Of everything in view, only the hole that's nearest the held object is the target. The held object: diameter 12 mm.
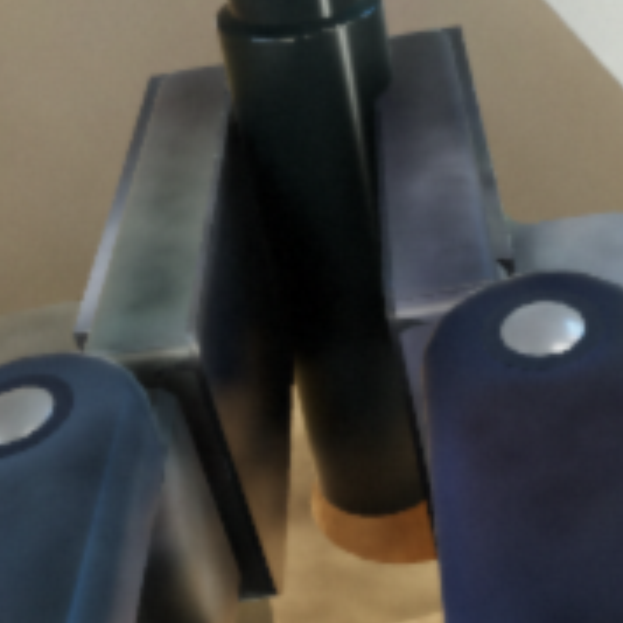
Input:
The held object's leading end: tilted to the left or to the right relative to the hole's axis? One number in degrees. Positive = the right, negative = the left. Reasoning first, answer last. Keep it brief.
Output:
Leading end at [383, 469]
30 mm back along its center line: [330, 179]
If it were straight, that would be at [341, 175]
The difference has a component of 11.3 px to the left
At about 13.03 px/mm, that's 11.3 / 13.03 = 0.9 mm
Its back end leans asin(0.9 / 30) = 2° that way, so its leading end points to the right
Answer: 2
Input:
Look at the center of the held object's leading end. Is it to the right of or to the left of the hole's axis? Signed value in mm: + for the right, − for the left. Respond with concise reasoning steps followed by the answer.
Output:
Leading end at [383, 469], hole at [411, 486]
Gap along the axis ≈ 0.9 mm
Pushed straight in, it lands at [384, 476]
Its miss has a component of 25.8 px to the left
Scale that way ≈ 11.25 px/mm
Offset = 25.8 / 11.25 = 2.3 mm
Answer: -2.3
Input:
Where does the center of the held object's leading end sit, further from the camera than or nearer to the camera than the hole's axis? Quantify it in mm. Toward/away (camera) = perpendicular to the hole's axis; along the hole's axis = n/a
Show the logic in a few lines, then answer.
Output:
Leading end at [383, 469], hole at [411, 486]
Gap along the axis ≈ 0.9 mm
Pushed straight in, it lands at [384, 476]
Its miss has a component of 13.6 px further from the camera
Scale that way ≈ 7.85 px/mm
Offset = 13.6 / 7.85 = 1.7 mm
Answer: 1.7 mm further
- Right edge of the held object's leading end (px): [449, 457]
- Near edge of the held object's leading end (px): [389, 518]
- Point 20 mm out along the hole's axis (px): [387, 300]
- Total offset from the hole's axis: 2.9 mm
